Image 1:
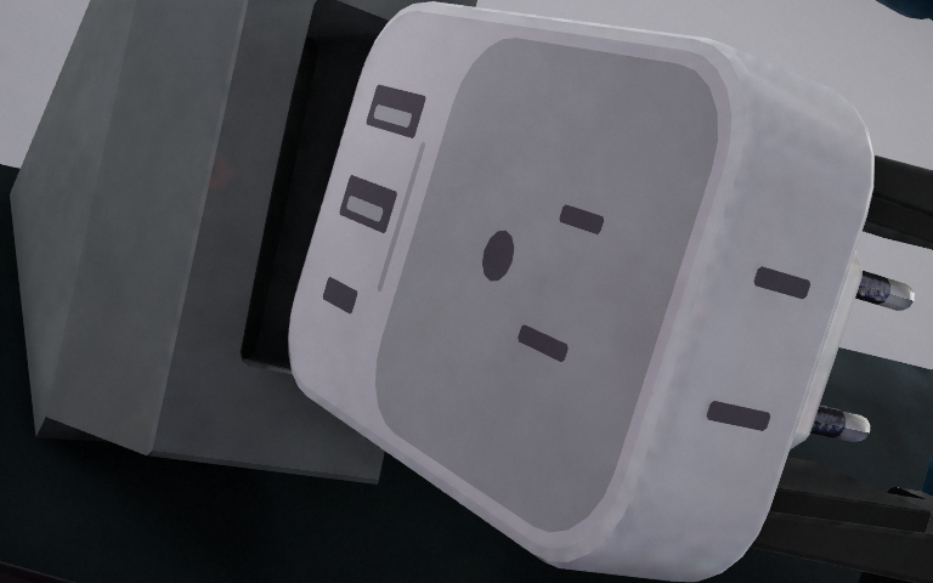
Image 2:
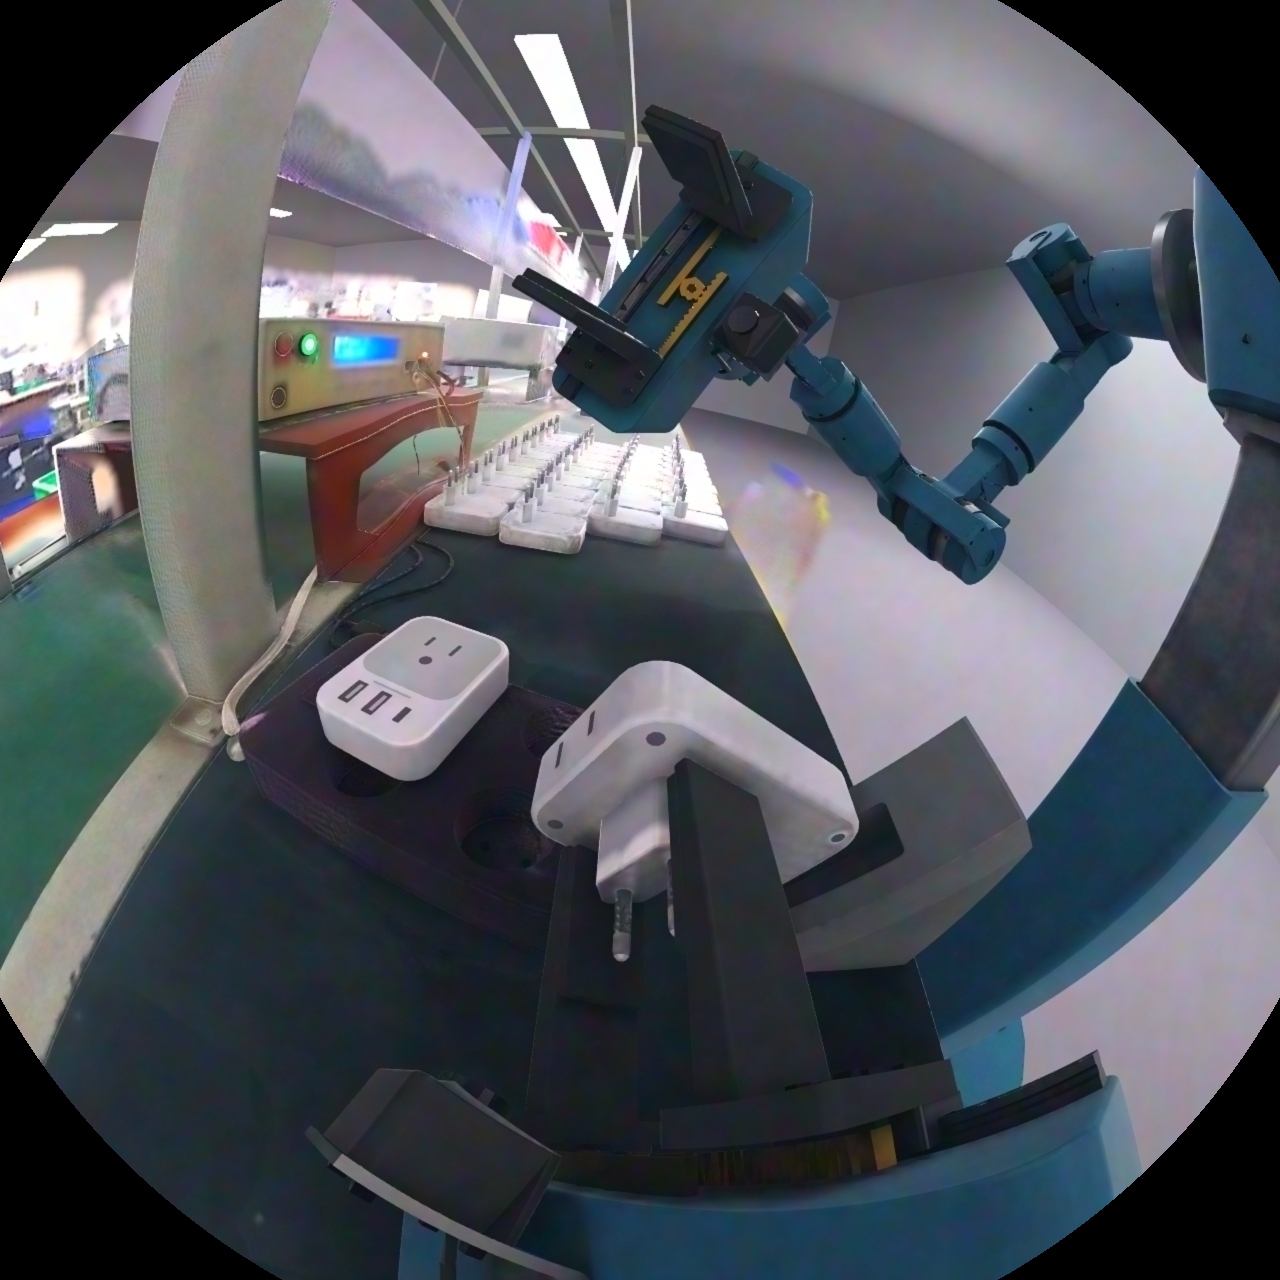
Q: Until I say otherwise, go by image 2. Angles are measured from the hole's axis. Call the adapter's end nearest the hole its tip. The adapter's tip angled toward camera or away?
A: toward
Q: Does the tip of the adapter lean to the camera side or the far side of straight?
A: It leans to the camera side, by 11°.
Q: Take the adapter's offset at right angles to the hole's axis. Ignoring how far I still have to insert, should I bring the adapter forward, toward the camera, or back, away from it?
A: I should bring it forward.
